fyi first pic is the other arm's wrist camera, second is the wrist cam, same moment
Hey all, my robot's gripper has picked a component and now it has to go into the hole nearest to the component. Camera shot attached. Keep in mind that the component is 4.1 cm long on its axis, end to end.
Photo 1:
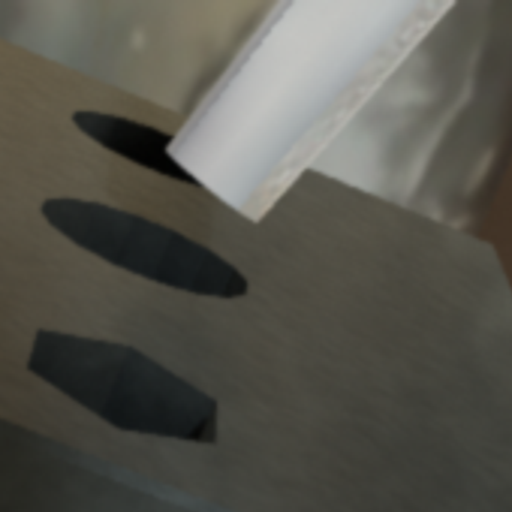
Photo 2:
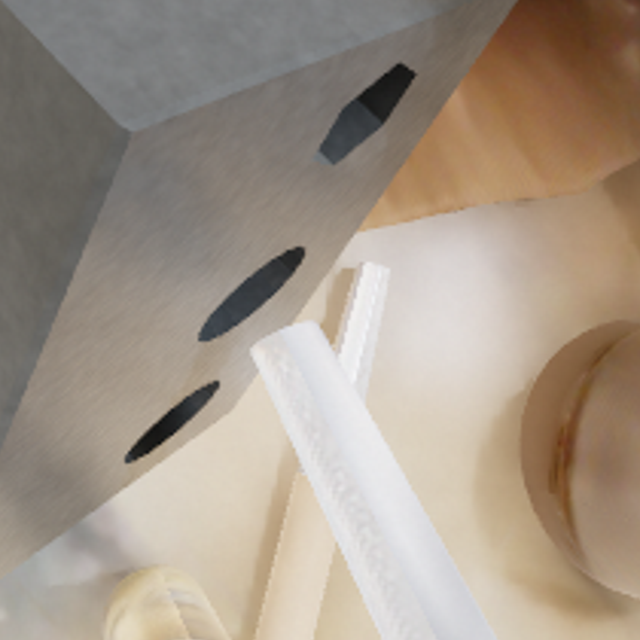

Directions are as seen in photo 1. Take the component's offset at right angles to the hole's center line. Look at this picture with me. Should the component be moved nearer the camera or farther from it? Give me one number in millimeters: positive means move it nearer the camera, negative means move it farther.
-1.1 mm
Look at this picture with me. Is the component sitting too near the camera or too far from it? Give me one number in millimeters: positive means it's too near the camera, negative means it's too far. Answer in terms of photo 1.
+1.1 mm
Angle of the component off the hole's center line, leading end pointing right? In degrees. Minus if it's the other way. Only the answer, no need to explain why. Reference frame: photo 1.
-16
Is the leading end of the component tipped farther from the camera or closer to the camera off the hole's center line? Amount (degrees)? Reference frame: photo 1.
Closer, 6 degrees
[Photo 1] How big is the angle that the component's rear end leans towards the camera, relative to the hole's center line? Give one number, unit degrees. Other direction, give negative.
-6
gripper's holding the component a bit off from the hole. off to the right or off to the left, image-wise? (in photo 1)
to the right
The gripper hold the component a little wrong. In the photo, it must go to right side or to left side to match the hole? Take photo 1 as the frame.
Left side
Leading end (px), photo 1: (210, 187)
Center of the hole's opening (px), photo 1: (145, 246)
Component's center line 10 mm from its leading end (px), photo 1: (334, 37)
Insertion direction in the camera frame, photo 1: [-0.36, 0.81, 0.47]
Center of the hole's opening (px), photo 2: (253, 294)
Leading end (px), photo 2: (283, 335)
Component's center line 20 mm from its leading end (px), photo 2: (404, 571)
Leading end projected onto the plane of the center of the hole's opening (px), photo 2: (244, 294)
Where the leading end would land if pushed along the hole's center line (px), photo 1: (175, 266)
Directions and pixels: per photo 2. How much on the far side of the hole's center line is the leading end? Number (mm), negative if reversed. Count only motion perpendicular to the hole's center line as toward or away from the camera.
-2.2
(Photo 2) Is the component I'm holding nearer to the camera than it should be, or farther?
It's nearer than it should be.
